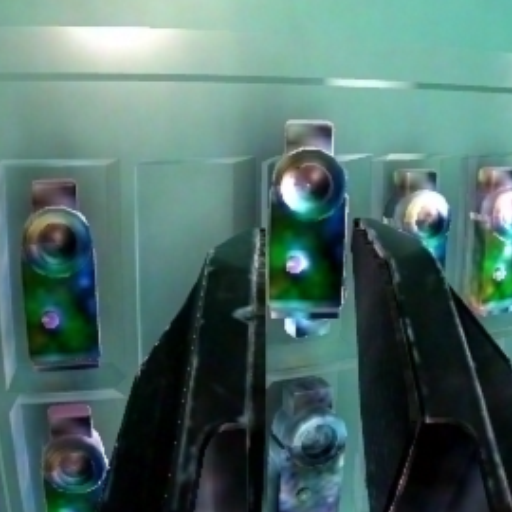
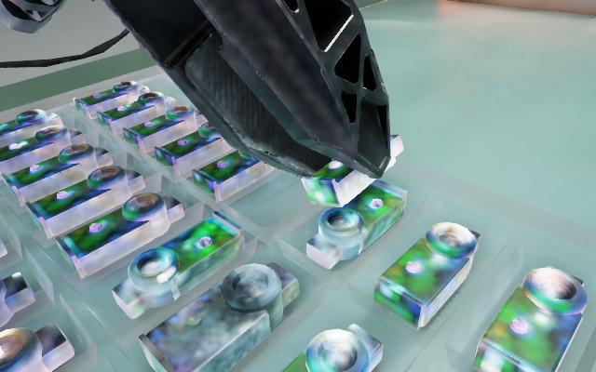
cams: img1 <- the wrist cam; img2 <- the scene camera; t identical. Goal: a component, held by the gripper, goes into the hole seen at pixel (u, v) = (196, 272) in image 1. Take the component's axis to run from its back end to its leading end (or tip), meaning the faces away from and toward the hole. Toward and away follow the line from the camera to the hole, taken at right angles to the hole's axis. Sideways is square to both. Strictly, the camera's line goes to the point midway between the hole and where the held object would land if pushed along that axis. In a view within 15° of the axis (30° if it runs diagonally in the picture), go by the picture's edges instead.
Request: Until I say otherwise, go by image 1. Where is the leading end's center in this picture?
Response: (305, 214)
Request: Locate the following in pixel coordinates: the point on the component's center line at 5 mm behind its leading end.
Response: (307, 220)
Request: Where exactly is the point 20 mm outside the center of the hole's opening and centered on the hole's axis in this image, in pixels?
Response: (230, 304)
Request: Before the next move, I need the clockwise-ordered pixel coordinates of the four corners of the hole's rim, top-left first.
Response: (134, 157), (255, 155), (253, 372), (139, 384)
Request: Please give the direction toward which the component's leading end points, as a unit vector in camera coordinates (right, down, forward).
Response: [0.07, -0.12, 0.99]
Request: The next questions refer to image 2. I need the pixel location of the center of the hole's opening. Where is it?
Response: (292, 181)
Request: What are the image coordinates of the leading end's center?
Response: (362, 176)
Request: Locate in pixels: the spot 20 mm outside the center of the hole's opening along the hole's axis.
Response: (288, 121)
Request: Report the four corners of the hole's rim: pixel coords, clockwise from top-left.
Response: (216, 198), (311, 145), (361, 166), (266, 230)
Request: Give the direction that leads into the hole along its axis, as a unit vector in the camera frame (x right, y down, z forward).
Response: [0.05, 0.82, 0.56]
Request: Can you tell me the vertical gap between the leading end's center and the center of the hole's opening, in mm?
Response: 5 mm
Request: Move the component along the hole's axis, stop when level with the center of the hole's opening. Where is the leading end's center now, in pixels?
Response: (362, 189)
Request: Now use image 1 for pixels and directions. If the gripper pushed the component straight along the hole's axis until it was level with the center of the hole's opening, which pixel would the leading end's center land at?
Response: (295, 210)
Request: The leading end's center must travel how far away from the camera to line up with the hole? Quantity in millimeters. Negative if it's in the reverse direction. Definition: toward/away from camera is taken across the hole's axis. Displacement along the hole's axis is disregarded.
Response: -11
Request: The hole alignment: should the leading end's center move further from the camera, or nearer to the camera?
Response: nearer
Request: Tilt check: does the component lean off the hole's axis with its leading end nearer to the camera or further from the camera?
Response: further
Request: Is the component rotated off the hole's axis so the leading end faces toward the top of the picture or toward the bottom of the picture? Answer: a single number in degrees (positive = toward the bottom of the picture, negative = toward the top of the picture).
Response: -14
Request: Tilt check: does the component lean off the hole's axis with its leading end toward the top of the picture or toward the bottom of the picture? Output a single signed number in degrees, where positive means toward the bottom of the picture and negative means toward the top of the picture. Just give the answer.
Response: -14
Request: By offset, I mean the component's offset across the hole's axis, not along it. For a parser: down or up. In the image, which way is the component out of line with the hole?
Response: up
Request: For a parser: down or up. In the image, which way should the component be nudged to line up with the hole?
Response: down
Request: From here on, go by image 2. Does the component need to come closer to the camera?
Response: No.
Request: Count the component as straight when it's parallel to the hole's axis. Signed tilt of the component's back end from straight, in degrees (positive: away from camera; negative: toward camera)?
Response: +11°
